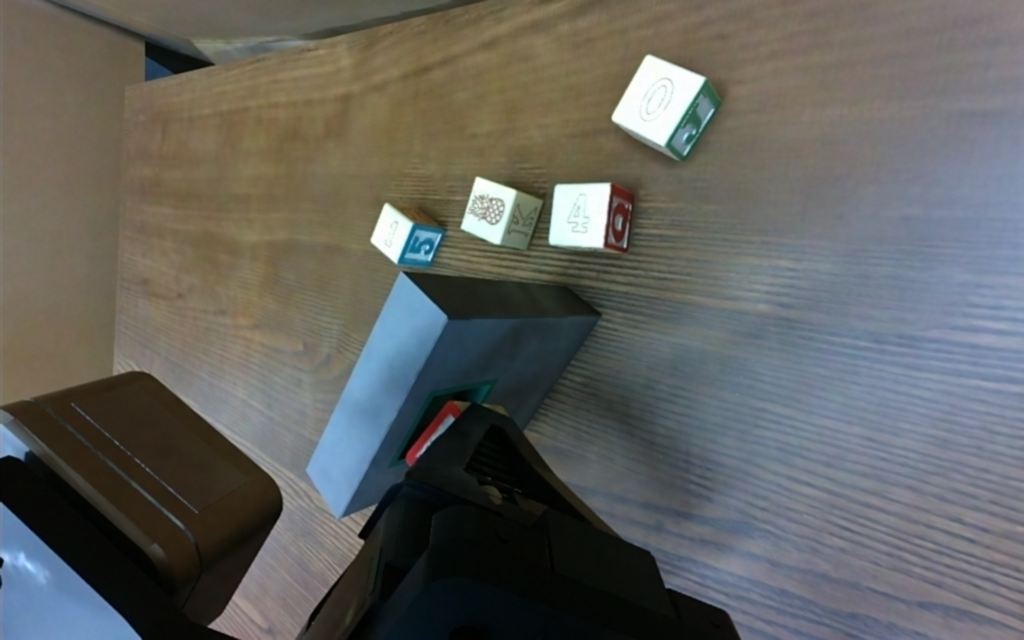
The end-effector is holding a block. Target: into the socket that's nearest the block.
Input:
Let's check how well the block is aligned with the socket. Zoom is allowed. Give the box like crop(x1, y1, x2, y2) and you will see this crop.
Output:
crop(260, 260, 500, 500)
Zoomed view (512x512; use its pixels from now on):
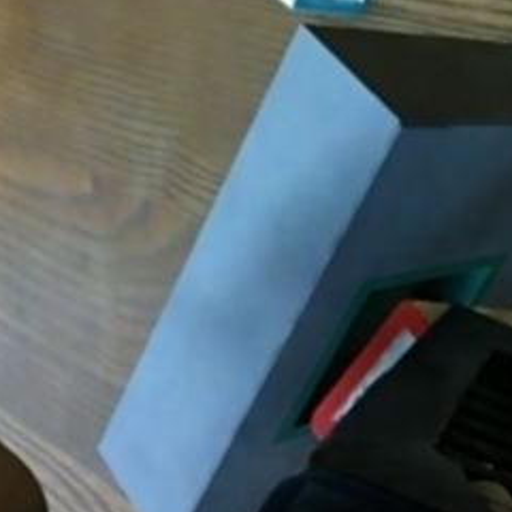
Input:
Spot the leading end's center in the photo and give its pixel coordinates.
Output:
(414, 360)
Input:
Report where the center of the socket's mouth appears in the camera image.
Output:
(396, 344)
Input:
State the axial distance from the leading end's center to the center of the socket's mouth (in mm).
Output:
12.1 mm
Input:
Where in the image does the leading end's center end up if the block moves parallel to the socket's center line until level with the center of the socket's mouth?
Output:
(375, 314)
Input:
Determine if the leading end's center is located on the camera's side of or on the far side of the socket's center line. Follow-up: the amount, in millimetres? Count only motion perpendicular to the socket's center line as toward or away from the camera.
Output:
Camera's side, 16.4 mm
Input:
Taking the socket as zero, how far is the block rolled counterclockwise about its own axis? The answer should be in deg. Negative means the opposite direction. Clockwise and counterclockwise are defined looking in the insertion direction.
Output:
-10
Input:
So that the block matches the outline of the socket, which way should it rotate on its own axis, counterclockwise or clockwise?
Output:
Counterclockwise
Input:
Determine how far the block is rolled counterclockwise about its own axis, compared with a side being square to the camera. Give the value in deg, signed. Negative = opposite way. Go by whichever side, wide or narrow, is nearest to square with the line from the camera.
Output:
31
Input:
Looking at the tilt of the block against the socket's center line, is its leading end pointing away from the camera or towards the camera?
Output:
Away
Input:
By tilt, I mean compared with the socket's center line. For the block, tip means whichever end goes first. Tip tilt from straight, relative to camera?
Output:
6° away from the camera.
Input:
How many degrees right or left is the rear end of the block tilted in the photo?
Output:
6° left.
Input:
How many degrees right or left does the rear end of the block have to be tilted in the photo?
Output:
6° right.
